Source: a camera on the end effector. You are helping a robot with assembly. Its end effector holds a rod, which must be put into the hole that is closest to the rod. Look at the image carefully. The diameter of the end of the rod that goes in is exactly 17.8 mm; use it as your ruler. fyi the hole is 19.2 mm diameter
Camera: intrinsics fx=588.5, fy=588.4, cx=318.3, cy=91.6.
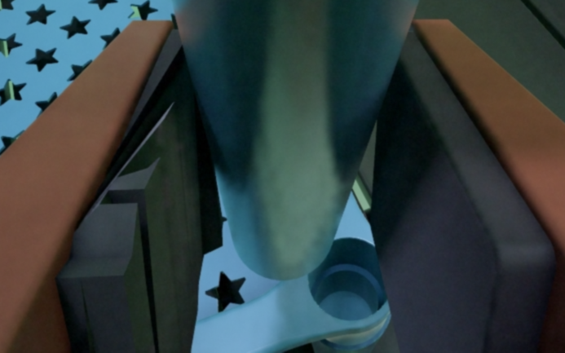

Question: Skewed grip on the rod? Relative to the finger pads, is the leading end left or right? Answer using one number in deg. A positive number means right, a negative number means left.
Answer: -1
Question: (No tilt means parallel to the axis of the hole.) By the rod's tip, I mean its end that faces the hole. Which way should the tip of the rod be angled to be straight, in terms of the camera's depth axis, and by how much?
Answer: Toward the camera, 6°
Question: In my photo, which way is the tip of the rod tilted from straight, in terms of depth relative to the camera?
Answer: Away from the camera
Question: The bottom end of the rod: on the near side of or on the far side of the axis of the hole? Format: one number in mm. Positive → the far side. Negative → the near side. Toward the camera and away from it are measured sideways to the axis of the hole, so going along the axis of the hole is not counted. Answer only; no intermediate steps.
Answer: -5.9
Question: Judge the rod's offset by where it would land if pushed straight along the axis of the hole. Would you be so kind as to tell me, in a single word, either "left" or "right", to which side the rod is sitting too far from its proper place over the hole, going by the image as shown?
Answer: left
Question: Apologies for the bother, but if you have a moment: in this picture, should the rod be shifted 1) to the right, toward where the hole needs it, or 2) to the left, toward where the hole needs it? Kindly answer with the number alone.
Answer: 1
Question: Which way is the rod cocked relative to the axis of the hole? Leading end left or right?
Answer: left
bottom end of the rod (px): [283, 230]
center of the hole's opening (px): [349, 276]
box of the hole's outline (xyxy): [308, 237, 391, 319]
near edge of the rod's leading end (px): [280, 282]
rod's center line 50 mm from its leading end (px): [290, 77]
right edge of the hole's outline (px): [391, 277]
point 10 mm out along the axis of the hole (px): [351, 261]
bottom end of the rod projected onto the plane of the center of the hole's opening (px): [291, 301]
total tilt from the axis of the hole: 7°
